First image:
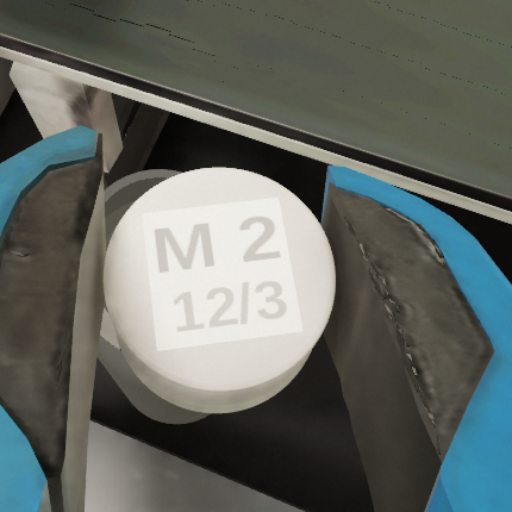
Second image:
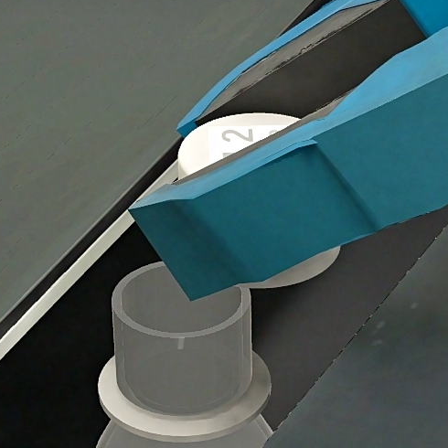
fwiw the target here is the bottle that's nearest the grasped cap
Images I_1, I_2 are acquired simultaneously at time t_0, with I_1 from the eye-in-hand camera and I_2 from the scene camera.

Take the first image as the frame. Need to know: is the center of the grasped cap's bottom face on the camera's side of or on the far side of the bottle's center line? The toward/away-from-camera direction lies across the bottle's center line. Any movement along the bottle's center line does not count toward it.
Camera's side

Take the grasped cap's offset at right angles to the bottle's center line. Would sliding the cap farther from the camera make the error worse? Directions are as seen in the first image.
No
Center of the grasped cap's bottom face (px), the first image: (216, 309)
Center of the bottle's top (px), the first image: (158, 239)
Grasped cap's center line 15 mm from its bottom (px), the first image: (218, 289)
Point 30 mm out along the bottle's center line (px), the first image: (149, 184)
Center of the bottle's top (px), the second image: (181, 297)
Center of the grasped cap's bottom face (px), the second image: (258, 242)
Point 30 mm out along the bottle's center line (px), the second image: (177, 196)
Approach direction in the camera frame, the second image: [0.04, 0.85, 0.52]
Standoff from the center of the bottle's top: 9.1 mm
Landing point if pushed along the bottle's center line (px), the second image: (259, 272)
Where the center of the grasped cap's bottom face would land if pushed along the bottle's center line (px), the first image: (215, 319)
